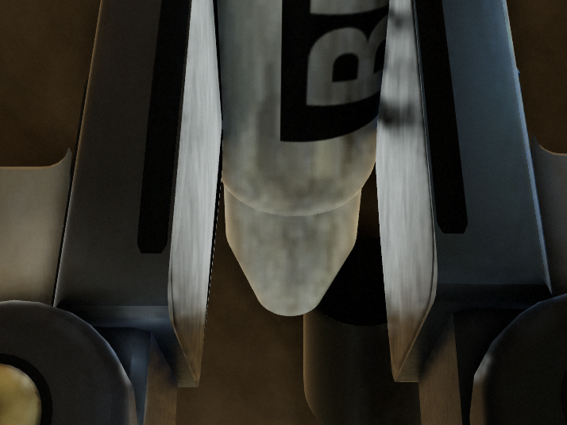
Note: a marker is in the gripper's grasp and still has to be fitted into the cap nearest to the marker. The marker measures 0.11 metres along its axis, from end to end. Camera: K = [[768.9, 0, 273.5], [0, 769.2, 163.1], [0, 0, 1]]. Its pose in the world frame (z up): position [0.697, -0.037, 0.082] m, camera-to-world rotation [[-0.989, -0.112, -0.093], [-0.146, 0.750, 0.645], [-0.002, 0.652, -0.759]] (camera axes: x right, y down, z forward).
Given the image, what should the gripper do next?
Swing the marker's back end 7° to the left, pivoting on its leading end. Move the marker 9.1 mm to the right and 4.2 mm further from the camera. Then slide it straight in.
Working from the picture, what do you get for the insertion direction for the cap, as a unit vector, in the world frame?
[-0.26, 0.97, 0.01]
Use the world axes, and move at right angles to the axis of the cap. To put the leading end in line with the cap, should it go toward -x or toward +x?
-x
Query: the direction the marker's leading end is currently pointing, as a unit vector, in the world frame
[-0.14, 0.99, 0.03]
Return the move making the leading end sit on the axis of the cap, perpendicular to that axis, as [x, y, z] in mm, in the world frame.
[-8.7, -2.3, -4.5]
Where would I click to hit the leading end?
(289, 289)
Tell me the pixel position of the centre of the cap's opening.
(363, 280)
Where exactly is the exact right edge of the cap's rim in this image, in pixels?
(422, 274)
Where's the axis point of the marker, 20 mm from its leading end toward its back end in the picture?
(293, 157)
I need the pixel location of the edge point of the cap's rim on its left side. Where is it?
(305, 285)
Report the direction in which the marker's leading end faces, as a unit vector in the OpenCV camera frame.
[-0.01, 0.78, 0.63]
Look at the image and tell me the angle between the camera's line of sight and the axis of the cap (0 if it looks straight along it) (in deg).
41
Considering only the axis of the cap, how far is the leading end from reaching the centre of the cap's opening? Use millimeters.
4.5 mm
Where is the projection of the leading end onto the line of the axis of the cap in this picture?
(362, 255)
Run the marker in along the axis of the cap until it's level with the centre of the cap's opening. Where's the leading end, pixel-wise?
(293, 313)
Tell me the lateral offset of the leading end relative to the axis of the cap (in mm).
10.1
